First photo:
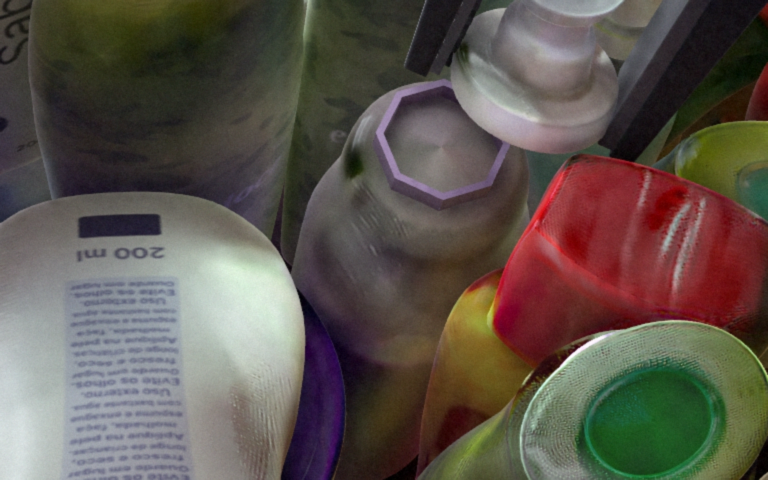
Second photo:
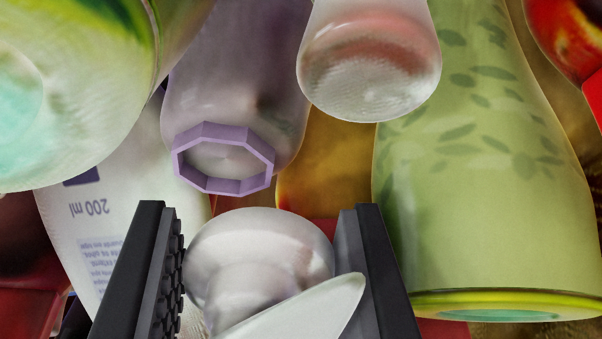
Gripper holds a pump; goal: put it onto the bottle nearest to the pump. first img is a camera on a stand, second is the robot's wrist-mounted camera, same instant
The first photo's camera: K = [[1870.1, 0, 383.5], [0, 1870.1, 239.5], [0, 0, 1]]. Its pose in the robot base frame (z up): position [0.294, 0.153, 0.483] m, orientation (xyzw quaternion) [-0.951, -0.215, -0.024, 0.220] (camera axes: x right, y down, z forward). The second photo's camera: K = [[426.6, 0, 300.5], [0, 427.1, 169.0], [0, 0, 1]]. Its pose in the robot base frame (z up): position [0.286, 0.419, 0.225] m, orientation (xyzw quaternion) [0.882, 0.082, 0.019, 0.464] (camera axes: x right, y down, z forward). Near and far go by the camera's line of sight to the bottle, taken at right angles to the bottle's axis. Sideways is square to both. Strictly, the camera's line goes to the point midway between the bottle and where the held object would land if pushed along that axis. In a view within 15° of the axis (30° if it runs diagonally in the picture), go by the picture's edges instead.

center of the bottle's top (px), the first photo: x=443, y=137
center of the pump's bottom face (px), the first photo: x=530, y=95
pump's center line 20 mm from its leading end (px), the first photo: x=564, y=12
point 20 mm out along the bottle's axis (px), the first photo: x=461, y=88
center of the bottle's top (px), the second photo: x=222, y=169
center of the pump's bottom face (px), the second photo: x=263, y=258
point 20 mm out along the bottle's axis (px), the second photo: x=209, y=243
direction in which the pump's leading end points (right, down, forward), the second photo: [0.01, -0.58, 0.82]
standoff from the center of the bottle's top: 23.3 mm
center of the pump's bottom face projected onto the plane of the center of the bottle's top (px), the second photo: x=271, y=169
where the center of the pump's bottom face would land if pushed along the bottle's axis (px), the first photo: x=504, y=152
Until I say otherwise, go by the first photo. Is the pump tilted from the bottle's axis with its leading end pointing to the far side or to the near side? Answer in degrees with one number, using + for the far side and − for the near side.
-20
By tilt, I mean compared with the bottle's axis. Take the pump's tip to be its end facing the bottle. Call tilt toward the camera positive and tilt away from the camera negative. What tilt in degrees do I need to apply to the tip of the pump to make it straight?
-20°
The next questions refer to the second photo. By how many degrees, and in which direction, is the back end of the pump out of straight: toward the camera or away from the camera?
20°, toward the camera
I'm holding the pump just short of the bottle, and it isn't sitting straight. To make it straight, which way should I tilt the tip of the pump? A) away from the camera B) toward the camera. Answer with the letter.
B
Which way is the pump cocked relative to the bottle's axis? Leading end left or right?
right
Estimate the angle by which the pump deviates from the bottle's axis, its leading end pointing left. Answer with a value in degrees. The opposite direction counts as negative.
-2
